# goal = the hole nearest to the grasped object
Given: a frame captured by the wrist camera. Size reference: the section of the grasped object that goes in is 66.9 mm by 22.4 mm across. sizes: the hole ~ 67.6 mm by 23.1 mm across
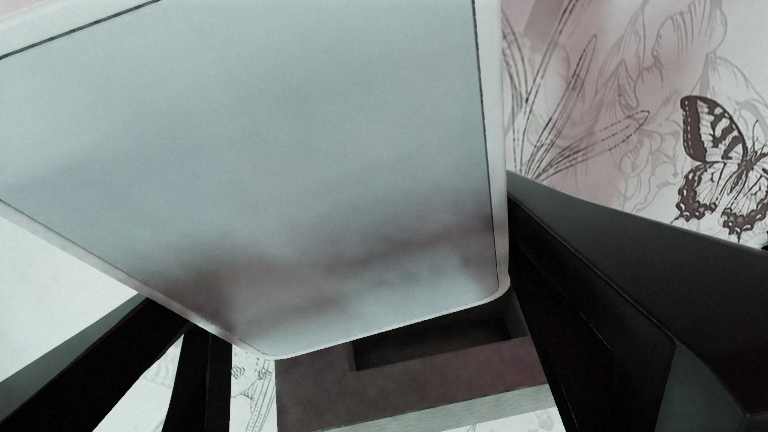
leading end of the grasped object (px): (378, 294)
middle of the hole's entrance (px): (437, 322)
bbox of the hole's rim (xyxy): [341, 276, 539, 372]
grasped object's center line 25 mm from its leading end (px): (351, 254)
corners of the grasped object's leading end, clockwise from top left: (273, 288), (473, 229), (499, 300), (278, 361)
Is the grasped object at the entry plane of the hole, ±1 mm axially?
no
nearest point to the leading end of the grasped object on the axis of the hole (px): (441, 259)
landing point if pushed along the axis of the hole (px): (387, 351)
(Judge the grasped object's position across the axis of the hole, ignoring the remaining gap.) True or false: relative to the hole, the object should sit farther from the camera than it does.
True
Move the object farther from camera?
Yes
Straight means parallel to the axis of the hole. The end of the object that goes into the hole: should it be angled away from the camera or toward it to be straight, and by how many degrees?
Toward the camera, 5°
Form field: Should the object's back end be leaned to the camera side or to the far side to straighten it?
The back end should be leaned 5° to the far side.
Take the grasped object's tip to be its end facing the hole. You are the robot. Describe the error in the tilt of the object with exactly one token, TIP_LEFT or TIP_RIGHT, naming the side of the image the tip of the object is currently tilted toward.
TIP_RIGHT
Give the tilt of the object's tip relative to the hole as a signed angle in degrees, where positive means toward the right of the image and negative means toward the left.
+10°
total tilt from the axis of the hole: 11°
